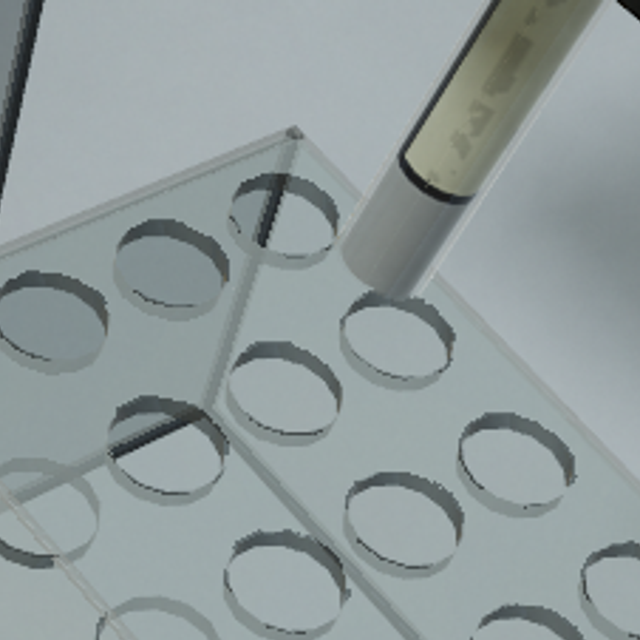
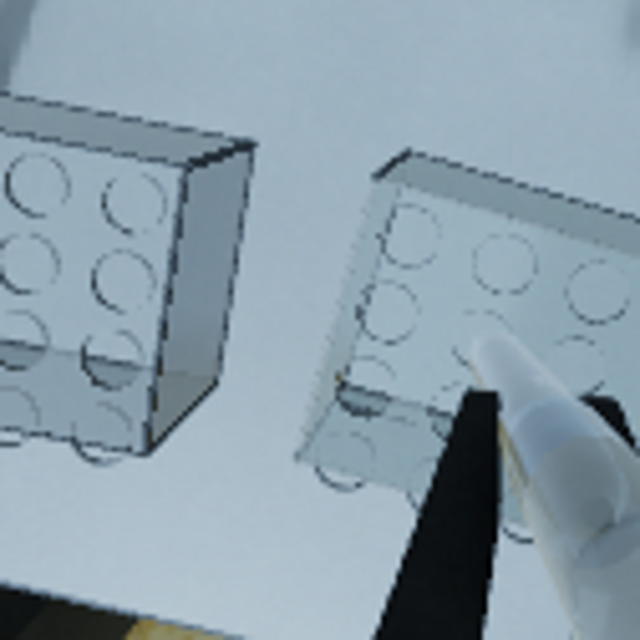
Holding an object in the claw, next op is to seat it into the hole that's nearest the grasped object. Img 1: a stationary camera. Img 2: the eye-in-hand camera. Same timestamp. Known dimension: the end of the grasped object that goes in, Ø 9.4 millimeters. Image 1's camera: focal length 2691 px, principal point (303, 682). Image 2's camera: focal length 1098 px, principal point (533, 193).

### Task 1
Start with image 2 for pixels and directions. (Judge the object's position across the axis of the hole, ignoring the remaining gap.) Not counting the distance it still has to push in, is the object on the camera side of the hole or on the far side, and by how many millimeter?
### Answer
On the camera side, 4 mm.
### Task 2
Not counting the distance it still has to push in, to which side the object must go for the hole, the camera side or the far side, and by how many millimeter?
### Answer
To the far side, 4 mm.
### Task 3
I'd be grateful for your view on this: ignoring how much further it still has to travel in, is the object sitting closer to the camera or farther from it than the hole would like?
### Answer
closer
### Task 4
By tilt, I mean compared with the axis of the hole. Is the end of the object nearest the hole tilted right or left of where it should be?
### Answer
left
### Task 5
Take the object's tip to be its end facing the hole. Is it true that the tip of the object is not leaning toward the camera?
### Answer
Yes
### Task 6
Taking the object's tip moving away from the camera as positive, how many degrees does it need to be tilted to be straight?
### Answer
-12°
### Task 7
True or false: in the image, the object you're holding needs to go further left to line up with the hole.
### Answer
True
